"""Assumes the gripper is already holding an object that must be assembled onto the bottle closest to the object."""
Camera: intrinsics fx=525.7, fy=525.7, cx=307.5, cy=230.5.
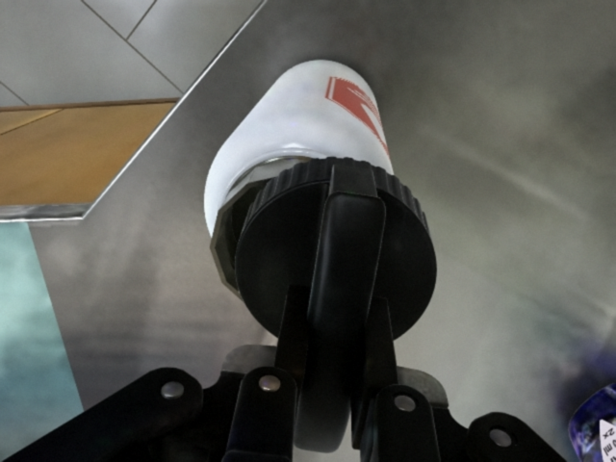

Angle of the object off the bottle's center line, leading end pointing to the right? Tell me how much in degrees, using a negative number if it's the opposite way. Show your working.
Leading end at [335, 245]
50 mm back along its center line: [333, 324]
If it were straight, that would be at [331, 321]
The difference has a component of 2.2 px to the right
At about 3.51 px/mm, that's 2.2 / 3.51 = 0.6 mm
Its back end leans asin(0.6 / 50) = 1° that way, so its leading end points to the left
Final answer: -1
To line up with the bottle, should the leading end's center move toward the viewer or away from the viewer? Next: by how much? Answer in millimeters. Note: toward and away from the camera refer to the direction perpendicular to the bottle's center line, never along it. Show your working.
Leading end at [335, 245], bottle at [289, 251]
Gap along the axis ≈ 4.6 mm
Pushed straight on, it lands at [335, 240]
Its miss has a component of 18.0 px toward the viewer
Scale that way ≈ 2.35 px/mm
Offset = 18.0 / 2.35 = 7.7 mm
Final answer: away, 7.7 mm
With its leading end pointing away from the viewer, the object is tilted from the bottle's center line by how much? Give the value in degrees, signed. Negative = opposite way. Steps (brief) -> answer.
If it were straight, the object would be seen about 26° from end-on
It's seen about 27° from end-on
Its back end leans 27 - 26 = 1° away from the viewer, so its leading end points toward the viewer
Final answer: -1
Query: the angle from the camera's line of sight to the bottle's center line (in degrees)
27°
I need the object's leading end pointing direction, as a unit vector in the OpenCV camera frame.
[0.06, -0.43, 0.90]
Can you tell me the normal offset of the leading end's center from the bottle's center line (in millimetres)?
18.5 mm
